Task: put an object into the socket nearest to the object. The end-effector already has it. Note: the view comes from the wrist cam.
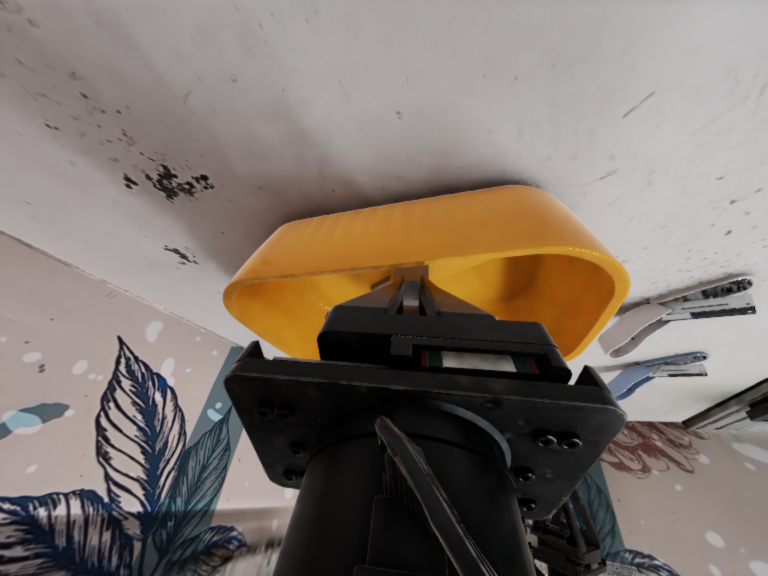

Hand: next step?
Move the object 2 mm to the left and 3 mm away from the viewer. Then guide it straight in.
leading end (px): [411, 301]
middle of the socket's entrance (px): [407, 314]
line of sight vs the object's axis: 32°
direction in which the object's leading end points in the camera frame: [0.05, 0.58, 0.82]
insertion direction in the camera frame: [0.07, 0.57, 0.82]
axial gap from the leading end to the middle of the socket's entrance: 22 mm
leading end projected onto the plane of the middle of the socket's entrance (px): [410, 317]
